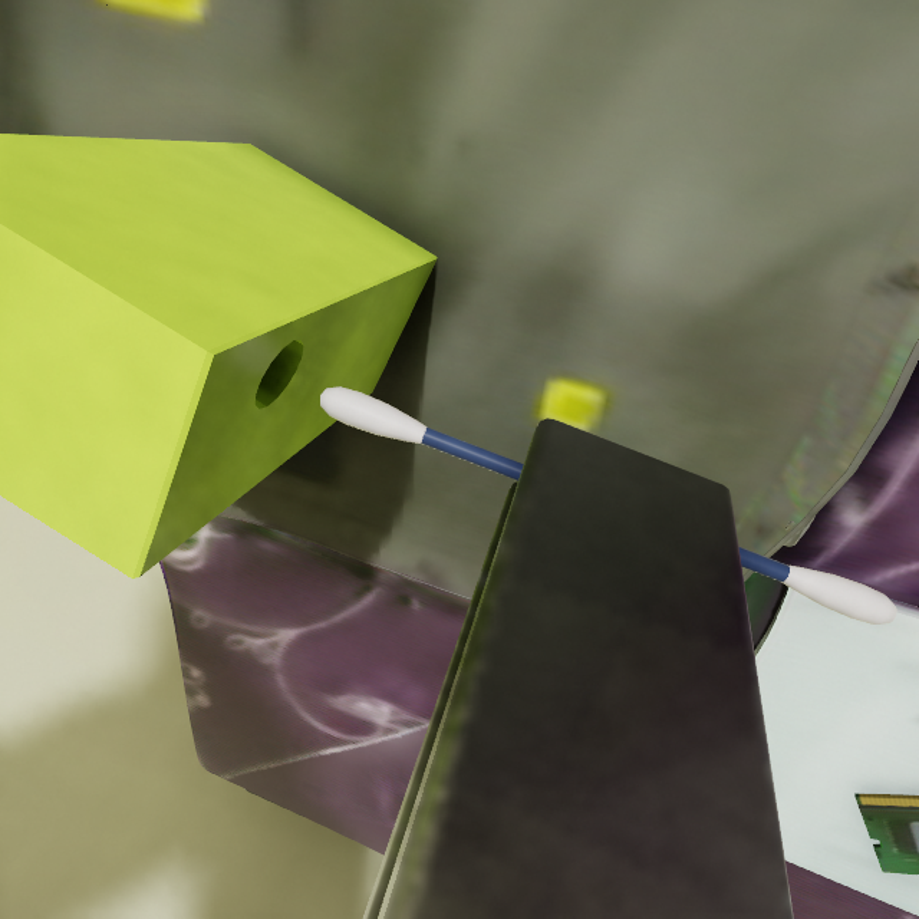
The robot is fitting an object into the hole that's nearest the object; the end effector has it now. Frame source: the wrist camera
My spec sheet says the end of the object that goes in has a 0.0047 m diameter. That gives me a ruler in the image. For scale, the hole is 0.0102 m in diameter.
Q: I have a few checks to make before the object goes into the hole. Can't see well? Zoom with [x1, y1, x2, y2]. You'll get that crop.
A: [180, 320, 510, 650]
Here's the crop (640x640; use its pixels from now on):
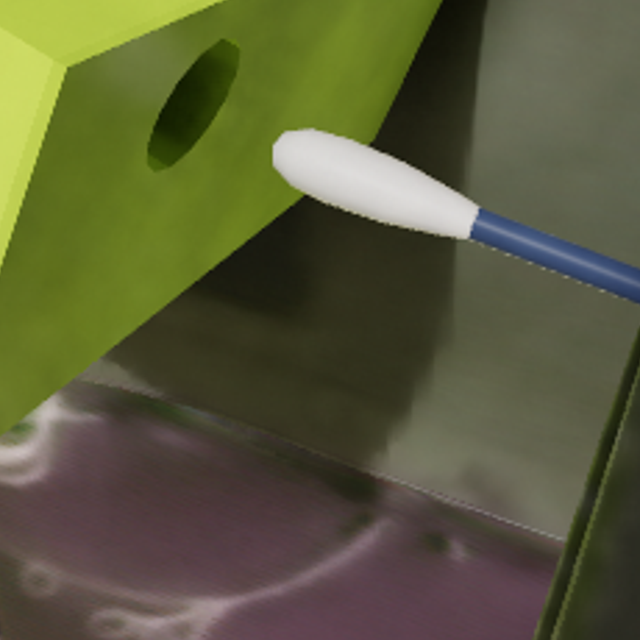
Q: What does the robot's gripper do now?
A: Tilt the object's tail end 11 degrees down in the image, pivoting on its leading end. Shift the object 5.5 mm closer to the camera. Then push it straight in.
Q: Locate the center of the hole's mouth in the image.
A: (194, 105)
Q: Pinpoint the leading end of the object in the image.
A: (272, 146)
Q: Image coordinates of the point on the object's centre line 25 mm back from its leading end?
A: (610, 275)
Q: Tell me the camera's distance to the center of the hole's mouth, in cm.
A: 8.8 cm
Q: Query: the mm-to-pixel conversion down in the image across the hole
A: 15.4
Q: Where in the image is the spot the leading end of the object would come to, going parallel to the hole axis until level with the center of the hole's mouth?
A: (219, 113)
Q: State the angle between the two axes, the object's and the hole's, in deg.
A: 11 degrees
